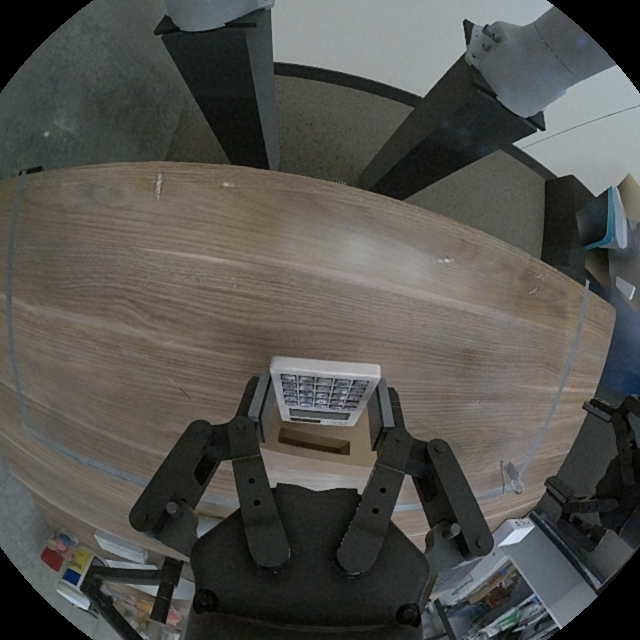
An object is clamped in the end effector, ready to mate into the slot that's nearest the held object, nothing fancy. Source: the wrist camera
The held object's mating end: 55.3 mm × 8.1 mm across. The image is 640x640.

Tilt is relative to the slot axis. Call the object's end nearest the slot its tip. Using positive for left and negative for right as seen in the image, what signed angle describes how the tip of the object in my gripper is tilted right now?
-15.6°
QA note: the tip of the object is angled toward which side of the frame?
Right
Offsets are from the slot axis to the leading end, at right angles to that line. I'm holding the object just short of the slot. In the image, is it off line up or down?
up
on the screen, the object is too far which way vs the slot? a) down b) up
b
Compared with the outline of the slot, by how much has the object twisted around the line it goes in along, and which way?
Anticlockwise, 2.2°.
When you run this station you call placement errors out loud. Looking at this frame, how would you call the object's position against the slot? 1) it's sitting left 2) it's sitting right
1
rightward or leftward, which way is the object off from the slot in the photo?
leftward
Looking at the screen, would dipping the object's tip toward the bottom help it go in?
Yes
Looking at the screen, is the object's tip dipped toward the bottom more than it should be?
No
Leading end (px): x=318, y=419
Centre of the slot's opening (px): x=315, y=442
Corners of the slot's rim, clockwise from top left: x=280, y=426, x=350, y=441, x=349, y=456, x=277, y=442
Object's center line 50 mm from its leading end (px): x=321, y=395
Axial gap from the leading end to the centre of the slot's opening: 20 mm
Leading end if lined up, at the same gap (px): x=323, y=434
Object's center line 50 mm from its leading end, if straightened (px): x=343, y=388
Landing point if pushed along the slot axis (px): x=310, y=428
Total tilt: 17.3°
